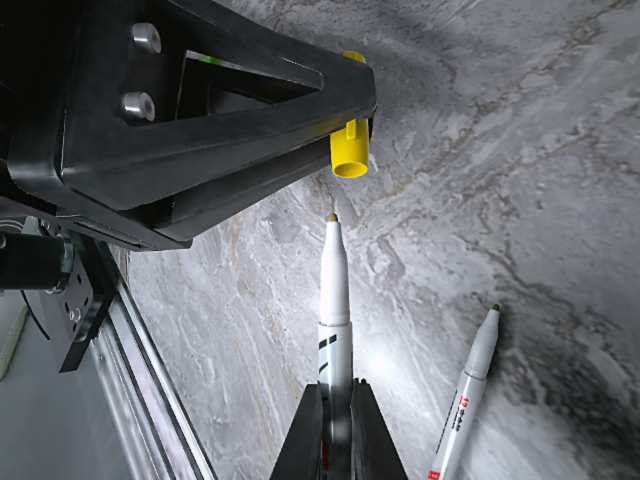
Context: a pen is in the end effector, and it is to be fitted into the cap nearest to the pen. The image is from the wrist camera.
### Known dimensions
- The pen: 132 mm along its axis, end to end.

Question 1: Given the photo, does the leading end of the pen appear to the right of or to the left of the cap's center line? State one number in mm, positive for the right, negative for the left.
-5

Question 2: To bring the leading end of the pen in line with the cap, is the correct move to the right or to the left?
Right

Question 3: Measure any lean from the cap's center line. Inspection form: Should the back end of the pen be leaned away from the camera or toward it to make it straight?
The back end should be leaned 12° toward the camera.

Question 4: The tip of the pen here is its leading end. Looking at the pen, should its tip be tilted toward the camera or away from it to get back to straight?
away
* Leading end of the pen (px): (333, 212)
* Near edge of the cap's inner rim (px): (350, 163)
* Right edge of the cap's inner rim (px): (365, 170)
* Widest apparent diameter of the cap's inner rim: 31 px
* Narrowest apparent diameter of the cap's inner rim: 14 px
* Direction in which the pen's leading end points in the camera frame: [-0.01, -1.00, 0.03]
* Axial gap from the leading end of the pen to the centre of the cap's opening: 14 mm
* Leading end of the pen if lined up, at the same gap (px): (351, 212)
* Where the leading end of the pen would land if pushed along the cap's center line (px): (333, 170)
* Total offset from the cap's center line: 5 mm
